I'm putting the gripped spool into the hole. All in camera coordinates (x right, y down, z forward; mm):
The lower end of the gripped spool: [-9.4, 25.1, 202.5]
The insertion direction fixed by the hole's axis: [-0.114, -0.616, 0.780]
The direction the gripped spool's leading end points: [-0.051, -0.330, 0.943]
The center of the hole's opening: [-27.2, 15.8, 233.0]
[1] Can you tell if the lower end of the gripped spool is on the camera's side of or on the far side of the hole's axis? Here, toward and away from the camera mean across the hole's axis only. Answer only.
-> Camera's side
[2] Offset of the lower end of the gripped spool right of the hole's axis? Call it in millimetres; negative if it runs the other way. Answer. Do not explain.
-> +14
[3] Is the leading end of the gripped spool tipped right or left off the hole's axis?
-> Right
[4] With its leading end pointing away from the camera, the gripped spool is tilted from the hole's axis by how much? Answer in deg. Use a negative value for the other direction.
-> +19
